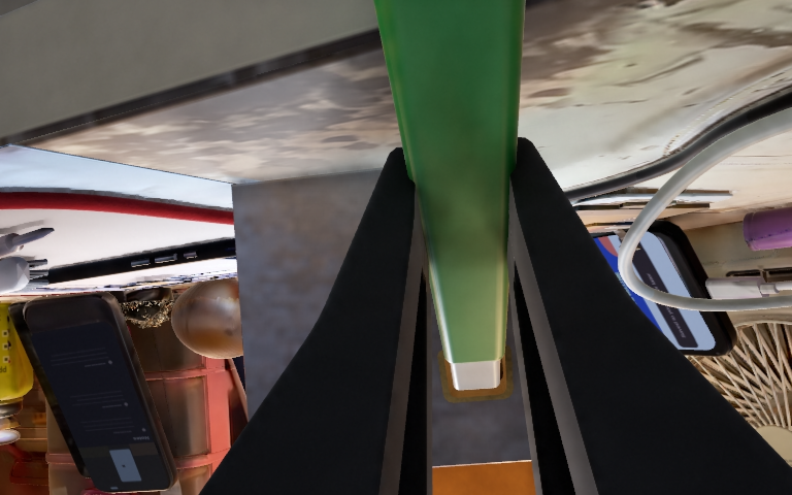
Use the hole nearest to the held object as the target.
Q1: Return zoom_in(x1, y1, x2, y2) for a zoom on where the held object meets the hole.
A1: zoom_in(350, 255, 590, 495)
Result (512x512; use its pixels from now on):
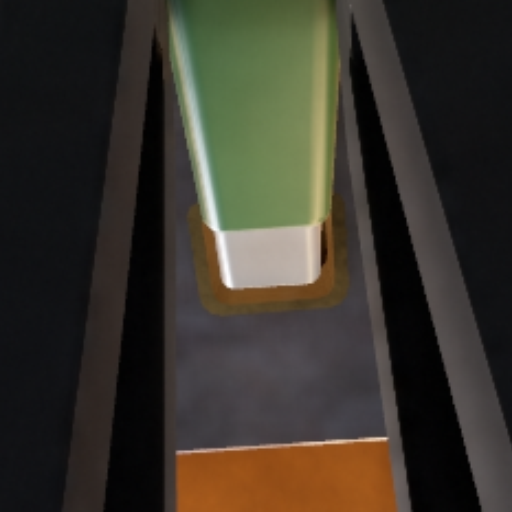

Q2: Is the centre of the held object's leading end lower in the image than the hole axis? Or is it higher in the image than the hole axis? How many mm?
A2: 0.0 mm

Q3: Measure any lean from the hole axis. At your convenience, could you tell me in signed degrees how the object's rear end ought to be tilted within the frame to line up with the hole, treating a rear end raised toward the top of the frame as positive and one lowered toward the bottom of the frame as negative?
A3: -26°

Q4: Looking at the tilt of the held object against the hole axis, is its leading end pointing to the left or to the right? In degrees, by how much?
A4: right, 1 deg

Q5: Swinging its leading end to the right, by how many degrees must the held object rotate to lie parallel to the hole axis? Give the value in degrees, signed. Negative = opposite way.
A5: -1

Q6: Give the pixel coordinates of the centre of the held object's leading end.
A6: [269, 256]

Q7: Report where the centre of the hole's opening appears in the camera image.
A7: [270, 254]

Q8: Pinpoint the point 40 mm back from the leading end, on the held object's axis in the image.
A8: [255, 73]

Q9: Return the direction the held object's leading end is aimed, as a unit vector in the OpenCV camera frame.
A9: [0.12, 0.50, 0.86]

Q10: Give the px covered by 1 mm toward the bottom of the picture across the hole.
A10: 10.1

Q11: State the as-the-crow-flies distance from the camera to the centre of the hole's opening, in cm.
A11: 15.6 cm

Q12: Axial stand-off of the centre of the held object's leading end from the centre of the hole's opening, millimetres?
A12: Hard to tell from nearly end-on: probably 0 to 16 mm. A look from the side would settle it.

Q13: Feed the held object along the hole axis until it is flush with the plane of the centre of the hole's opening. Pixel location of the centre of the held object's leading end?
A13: [269, 253]
